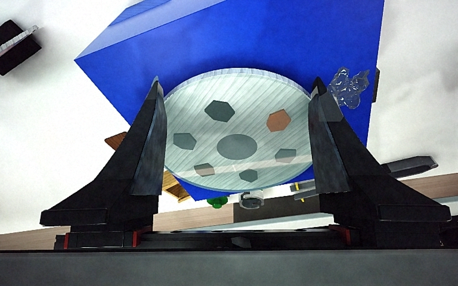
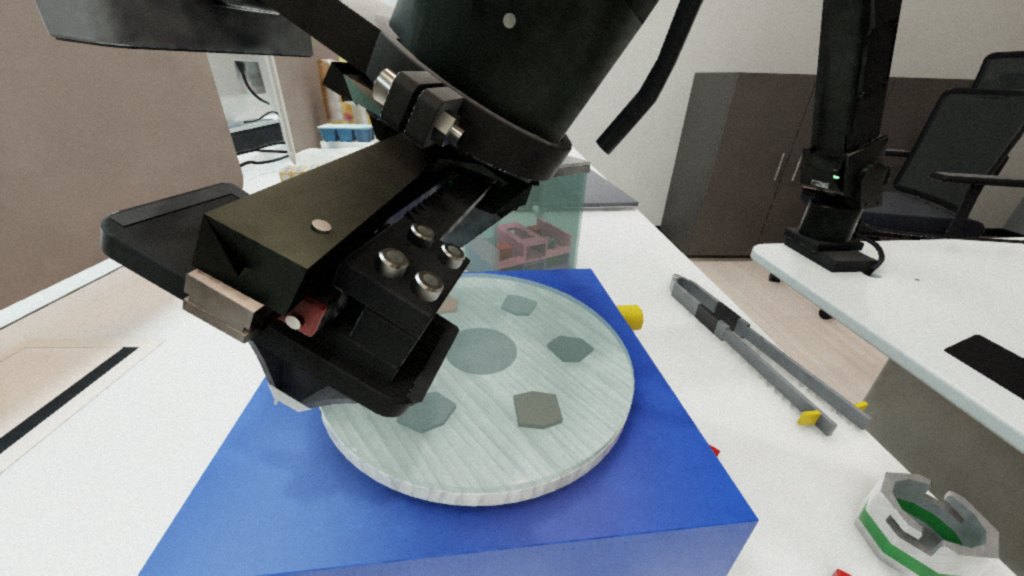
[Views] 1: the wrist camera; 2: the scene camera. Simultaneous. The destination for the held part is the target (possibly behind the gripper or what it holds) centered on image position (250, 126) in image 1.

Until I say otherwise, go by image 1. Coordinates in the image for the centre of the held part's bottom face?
[236, 141]

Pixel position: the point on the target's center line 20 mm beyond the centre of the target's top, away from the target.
[252, 146]

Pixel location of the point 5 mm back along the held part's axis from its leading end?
[236, 146]

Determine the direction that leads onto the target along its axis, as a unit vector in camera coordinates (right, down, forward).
[-0.01, -0.71, 0.70]

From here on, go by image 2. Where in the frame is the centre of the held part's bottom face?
[480, 360]

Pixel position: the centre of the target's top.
[467, 354]

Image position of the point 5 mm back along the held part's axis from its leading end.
[480, 351]

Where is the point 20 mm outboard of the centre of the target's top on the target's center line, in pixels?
[466, 317]

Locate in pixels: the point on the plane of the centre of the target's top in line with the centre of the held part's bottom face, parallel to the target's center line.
[480, 371]

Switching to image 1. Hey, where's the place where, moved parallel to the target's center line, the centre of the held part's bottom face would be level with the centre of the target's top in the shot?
[236, 135]

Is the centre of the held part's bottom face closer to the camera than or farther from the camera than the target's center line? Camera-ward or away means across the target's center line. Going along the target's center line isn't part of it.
Farther

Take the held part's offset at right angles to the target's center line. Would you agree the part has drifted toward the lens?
No

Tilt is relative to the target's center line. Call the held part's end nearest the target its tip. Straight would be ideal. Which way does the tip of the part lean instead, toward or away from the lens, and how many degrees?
Toward the lens, 3°

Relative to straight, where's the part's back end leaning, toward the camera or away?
It's leaning away from the camera.

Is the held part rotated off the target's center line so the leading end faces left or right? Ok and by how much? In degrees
Right, 1°
